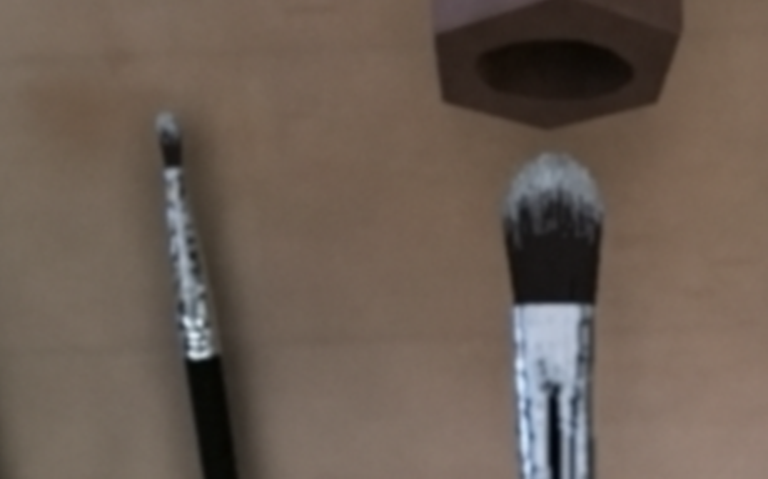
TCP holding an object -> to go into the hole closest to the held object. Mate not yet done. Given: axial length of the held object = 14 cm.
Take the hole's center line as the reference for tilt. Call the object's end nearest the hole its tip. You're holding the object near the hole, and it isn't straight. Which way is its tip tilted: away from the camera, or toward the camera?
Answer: toward
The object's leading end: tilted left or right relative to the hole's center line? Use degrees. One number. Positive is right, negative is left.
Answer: 0
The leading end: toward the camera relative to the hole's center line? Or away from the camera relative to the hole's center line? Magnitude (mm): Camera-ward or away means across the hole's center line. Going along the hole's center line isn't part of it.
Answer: 0.0 mm
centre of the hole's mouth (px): (554, 71)
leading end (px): (550, 152)
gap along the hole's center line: 8.3 mm
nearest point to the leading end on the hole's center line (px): (555, 152)
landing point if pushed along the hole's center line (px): (549, 71)
